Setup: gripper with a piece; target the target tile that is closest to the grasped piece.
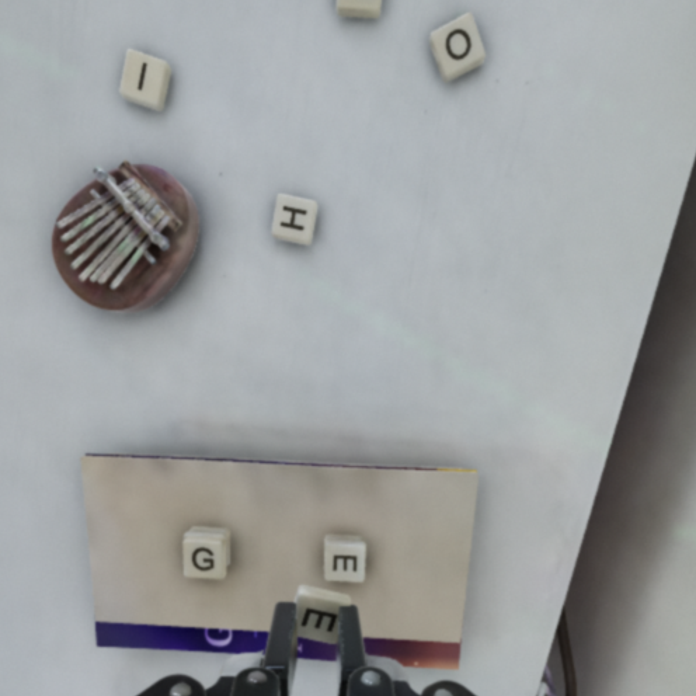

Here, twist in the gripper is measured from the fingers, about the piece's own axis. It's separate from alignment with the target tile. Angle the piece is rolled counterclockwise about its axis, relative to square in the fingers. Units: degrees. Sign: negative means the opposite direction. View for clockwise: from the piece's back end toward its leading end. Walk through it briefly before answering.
Across its leading end, its midline runs from (292, 604) to (344, 616)
Square in the fingers, that would run from (291, 609) to (345, 611)
So it's rolled about 13° clockwise
Final answer: -13
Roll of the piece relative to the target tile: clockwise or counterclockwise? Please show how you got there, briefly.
Across its leading end, its midline runs from (292, 604) to (344, 616)
Matched to the target tile, that would run from (291, 610) to (345, 610)
So it's rolled about 15° clockwise
Final answer: clockwise
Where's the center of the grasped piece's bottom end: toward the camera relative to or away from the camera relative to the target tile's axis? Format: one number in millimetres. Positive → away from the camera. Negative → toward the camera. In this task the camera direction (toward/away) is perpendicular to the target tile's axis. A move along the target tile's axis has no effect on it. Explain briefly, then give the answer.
Leading end at (318, 610), target tile at (344, 563)
Gap along the axis ≈ 53.9 mm
Pushed straight on, it lands at (329, 550)
Its miss has a component of 11.0 px toward the camera
Scale that way ≈ 1.97 px/mm
Offset = 11.0 / 1.97 = 5.6 mm
Final answer: -5.6
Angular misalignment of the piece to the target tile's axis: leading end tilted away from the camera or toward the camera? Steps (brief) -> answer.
If it were straight, the piece would be seen about 31° from end-on
It's seen about 40° from end-on
Its back end leans 40 - 31 = 9° away from the camera, so its leading end points toward the camera
Final answer: toward
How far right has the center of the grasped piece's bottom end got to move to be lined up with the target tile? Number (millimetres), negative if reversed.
+7.9
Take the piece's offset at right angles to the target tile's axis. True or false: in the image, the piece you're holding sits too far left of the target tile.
True
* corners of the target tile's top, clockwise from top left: (324, 543), (366, 545), (364, 583), (323, 581)
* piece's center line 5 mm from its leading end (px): (318, 620)
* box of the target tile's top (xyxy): [323, 543, 366, 583]
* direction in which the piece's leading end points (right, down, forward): [-0.02, -0.38, 0.93]
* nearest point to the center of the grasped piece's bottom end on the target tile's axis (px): (338, 627)
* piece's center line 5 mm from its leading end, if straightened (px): (317, 617)
